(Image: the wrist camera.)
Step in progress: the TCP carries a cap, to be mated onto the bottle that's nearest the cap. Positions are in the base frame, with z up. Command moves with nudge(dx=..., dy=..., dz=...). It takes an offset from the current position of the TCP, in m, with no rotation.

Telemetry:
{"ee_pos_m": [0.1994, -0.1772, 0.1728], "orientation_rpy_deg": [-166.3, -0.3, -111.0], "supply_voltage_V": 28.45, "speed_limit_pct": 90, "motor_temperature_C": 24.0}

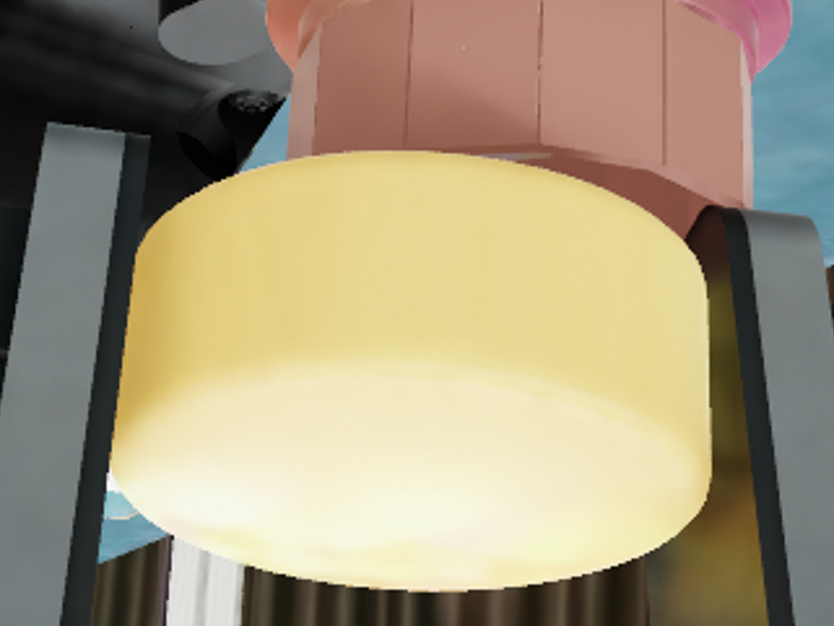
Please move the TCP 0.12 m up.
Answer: nudge(dx=0.0000, dy=0.0000, dz=0.1200)
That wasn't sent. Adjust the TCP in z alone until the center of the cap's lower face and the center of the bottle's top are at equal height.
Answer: nudge(dx=0.0000, dy=0.0000, dz=-0.0045)
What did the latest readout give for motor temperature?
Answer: 24.0 C
